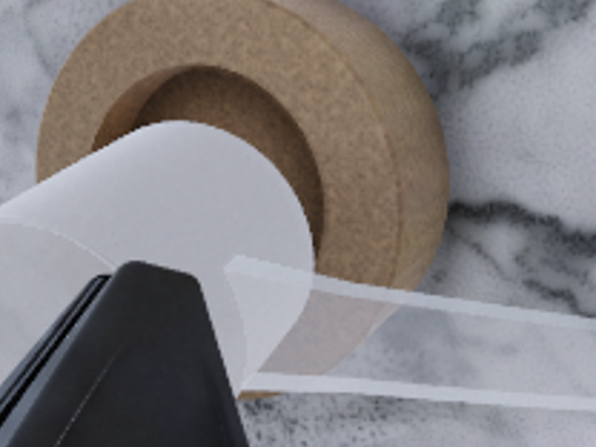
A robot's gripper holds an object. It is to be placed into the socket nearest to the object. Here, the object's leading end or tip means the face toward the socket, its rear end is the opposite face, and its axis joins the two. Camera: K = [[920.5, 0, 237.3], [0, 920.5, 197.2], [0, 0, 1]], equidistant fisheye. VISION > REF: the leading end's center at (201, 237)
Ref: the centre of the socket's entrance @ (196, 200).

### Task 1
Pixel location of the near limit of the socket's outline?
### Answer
(312, 151)
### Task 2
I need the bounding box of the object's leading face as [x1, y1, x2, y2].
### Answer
[99, 121, 316, 345]
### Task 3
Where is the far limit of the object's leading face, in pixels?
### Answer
(115, 271)
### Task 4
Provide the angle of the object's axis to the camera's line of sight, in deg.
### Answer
36.8 degrees
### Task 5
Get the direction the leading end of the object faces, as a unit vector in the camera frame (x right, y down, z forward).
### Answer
[0.43, -0.35, 0.83]
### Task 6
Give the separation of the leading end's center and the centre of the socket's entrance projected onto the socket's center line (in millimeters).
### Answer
5 mm
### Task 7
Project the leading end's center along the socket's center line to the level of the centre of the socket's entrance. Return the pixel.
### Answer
(216, 231)
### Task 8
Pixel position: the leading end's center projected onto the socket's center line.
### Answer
(181, 206)
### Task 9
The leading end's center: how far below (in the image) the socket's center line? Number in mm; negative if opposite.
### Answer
6
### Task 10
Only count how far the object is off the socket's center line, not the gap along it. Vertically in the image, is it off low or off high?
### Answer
Low
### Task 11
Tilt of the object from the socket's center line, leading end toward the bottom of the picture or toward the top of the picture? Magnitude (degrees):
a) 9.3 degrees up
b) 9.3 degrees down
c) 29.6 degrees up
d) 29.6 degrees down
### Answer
a
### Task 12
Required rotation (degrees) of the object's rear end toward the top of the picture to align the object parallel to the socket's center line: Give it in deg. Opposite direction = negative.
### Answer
9.3
